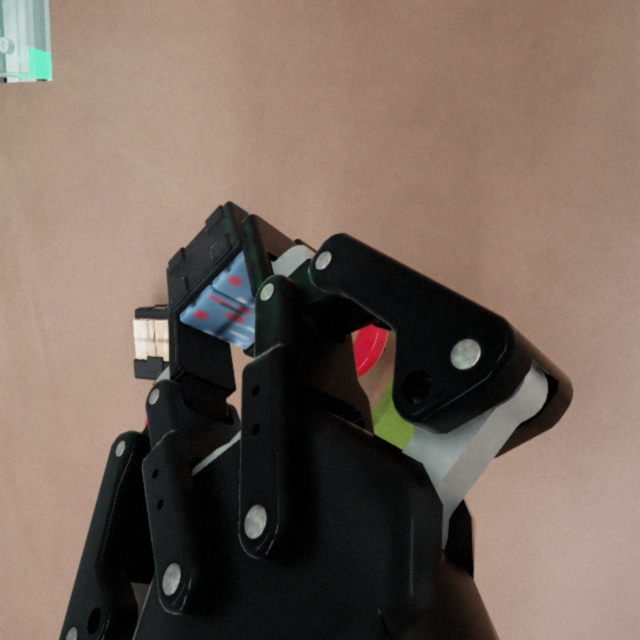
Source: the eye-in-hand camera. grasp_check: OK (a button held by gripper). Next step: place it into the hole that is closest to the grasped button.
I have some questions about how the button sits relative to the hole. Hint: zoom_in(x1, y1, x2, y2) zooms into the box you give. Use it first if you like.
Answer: zoom_in(130, 120, 460, 450)
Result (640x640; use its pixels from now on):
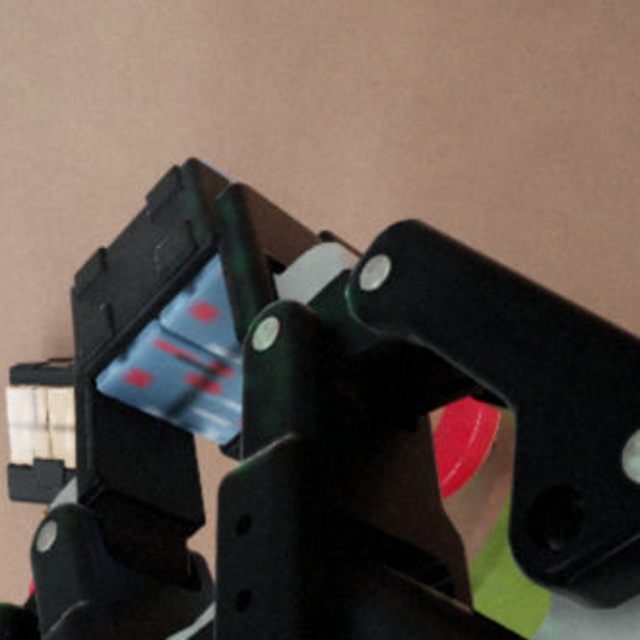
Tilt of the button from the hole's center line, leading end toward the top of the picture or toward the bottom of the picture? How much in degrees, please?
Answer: 4° up
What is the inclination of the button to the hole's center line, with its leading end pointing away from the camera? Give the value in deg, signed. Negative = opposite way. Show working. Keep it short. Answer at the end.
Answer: If it were straight, the button would be seen about 64° from end-on
It's seen about 46° from end-on
Its back end leans 64 - 46 = 18° nearer to the camera, so its leading end points further from the camera
So: 18
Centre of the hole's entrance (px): (429, 508)
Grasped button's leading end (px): (434, 427)
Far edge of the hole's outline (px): (395, 483)
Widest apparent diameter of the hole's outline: 197 px
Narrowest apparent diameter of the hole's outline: 92 px
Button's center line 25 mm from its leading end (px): (357, 385)
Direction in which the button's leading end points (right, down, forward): [0.67, 0.37, 0.64]
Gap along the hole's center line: 9.4 mm
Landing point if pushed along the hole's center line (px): (466, 448)
